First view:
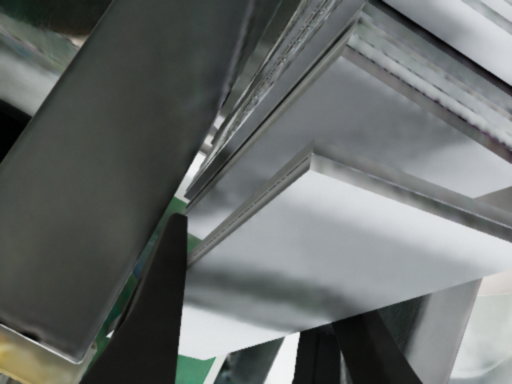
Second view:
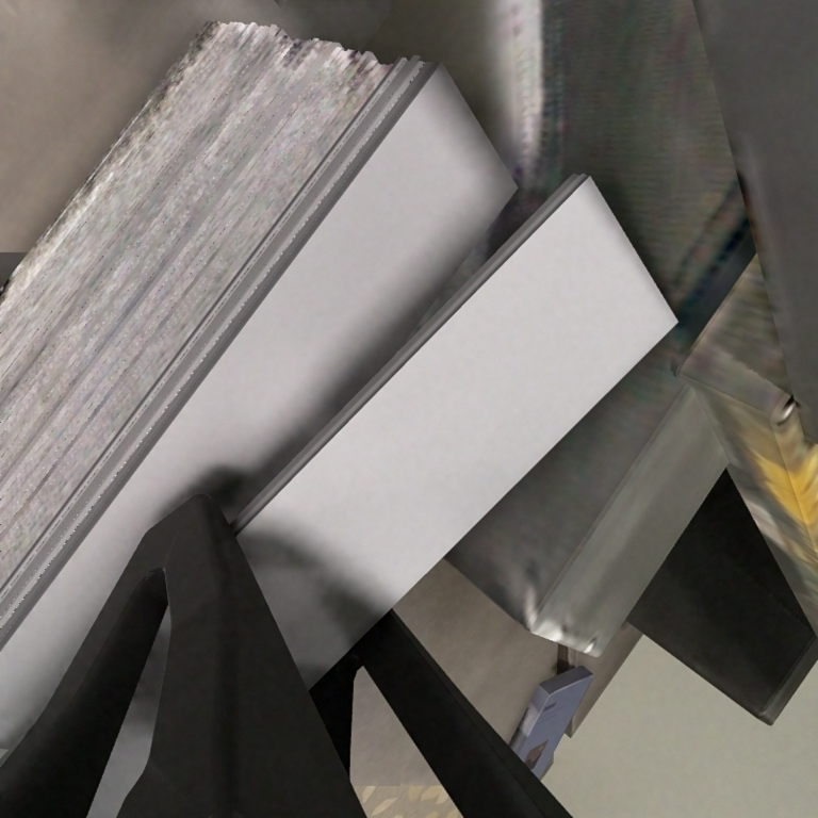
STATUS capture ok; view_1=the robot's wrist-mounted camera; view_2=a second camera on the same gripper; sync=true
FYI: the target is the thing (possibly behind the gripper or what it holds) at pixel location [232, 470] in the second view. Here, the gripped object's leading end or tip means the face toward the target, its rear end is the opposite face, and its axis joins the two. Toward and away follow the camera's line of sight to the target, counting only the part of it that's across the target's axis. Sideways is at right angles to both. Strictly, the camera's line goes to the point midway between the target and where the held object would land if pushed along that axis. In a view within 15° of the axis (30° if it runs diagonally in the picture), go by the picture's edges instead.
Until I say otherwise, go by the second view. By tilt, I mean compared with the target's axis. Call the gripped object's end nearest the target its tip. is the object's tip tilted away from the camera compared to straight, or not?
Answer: yes
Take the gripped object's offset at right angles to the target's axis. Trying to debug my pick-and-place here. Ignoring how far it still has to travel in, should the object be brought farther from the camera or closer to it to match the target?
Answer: Closer
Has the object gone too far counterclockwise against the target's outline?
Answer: No
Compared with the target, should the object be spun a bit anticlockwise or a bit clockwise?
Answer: anticlockwise
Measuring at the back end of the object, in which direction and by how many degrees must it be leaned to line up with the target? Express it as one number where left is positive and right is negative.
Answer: -12°
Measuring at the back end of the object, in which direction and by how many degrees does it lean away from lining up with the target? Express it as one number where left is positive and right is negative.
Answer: +12°
